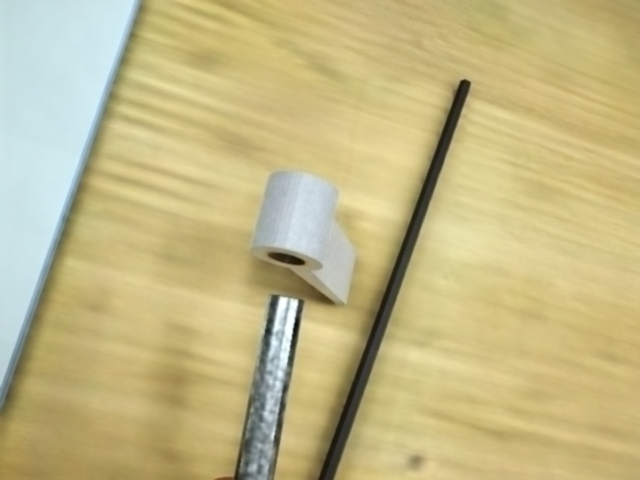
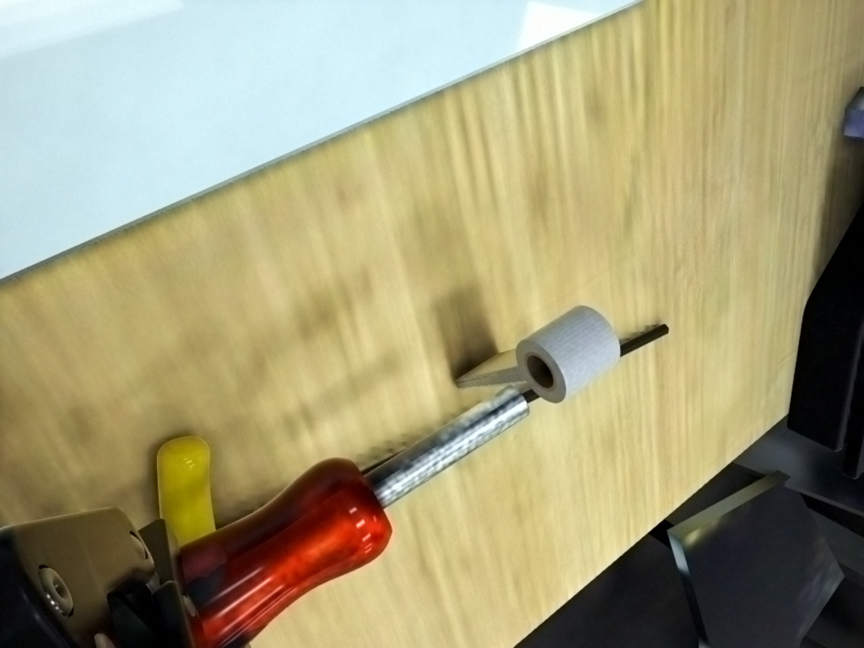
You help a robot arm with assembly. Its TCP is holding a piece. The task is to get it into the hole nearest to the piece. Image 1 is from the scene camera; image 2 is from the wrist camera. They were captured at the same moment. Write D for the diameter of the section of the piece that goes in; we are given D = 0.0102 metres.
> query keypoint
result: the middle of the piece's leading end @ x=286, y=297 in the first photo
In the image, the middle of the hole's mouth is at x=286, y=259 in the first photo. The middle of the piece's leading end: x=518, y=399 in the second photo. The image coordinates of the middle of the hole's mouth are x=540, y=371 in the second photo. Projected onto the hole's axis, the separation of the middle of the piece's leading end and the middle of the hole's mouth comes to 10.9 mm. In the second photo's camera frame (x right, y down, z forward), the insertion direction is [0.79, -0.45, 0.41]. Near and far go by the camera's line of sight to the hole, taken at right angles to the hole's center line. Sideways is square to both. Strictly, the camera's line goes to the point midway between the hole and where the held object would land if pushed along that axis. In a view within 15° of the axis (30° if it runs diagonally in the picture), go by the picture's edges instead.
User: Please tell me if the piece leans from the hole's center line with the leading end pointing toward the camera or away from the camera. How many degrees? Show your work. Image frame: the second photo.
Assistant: If it were straight, the piece would be seen about 63° from end-on
It's seen about 70° from end-on
Its tail end leans 70 - 63 = 7° away from the camera, so its leading end points toward the camera
=> toward, 7 deg
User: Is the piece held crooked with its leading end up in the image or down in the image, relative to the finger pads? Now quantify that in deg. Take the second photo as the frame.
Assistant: down, 1 deg
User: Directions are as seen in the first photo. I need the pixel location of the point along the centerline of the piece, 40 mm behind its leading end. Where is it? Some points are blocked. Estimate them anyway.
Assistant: x=259, y=450
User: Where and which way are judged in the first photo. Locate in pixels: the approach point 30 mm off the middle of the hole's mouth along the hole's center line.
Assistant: x=260, y=366
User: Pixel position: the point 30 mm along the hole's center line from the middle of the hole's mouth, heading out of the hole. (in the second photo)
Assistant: x=460, y=424
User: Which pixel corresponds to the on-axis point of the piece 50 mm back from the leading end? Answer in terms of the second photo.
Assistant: x=368, y=495
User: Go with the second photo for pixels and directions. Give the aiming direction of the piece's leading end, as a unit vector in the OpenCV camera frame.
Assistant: [0.83, -0.47, 0.29]
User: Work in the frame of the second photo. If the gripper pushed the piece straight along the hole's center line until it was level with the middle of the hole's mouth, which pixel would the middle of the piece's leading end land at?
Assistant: x=546, y=381
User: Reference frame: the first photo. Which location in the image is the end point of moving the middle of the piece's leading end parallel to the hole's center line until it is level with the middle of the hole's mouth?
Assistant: x=295, y=259
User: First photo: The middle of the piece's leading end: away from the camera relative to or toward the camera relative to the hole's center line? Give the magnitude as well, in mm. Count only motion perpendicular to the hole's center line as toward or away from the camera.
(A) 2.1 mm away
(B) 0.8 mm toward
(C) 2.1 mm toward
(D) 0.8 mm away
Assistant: C
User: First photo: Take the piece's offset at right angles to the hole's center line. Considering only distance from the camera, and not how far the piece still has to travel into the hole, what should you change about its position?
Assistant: Move it farther from the camera
